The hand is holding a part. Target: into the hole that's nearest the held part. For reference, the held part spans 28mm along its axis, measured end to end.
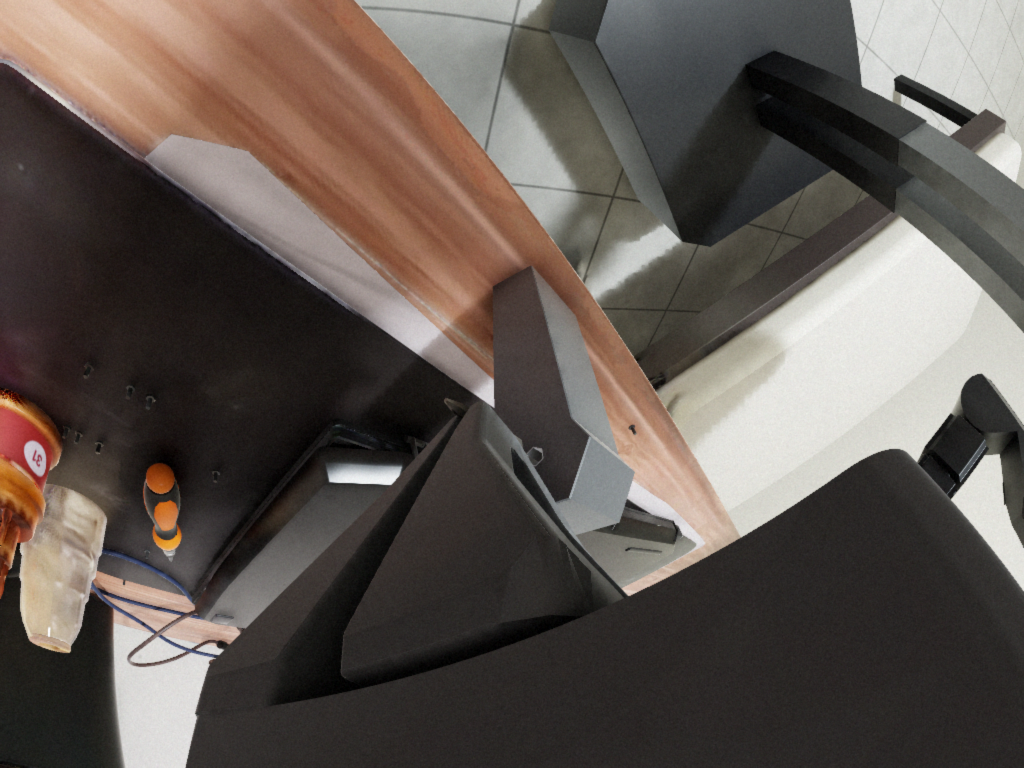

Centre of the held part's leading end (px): x=515, y=446
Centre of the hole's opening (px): x=534, y=456
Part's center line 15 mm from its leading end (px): x=481, y=423
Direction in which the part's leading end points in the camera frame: [0.54, 0.45, 0.71]

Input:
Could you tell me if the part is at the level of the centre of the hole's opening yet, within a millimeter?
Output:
No
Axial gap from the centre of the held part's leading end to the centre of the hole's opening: 6 mm
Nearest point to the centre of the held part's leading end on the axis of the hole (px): x=522, y=449
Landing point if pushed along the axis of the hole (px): x=527, y=453

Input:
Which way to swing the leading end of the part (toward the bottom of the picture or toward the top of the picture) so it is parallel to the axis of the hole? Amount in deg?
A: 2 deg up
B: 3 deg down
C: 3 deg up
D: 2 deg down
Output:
A

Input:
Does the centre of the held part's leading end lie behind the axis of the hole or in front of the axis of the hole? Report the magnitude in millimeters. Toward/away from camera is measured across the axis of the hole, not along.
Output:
Behind, 2 mm

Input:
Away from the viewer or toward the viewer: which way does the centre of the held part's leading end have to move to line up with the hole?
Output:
Toward
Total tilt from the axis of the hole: 2 deg
